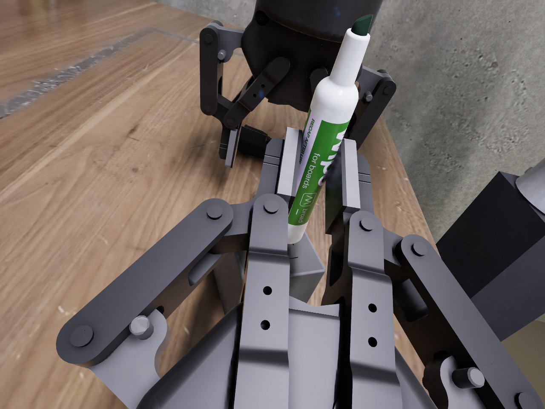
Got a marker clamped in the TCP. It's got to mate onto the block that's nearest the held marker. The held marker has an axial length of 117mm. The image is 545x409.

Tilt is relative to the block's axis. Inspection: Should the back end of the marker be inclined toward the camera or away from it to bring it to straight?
The back end should be inclined 10° away from the camera.
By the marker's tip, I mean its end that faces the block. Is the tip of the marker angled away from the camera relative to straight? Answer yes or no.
yes
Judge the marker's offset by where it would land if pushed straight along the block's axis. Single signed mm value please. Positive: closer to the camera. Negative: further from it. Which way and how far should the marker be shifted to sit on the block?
-4.1
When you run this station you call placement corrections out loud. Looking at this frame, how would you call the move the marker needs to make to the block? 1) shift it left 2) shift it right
1
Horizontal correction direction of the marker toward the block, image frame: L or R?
L
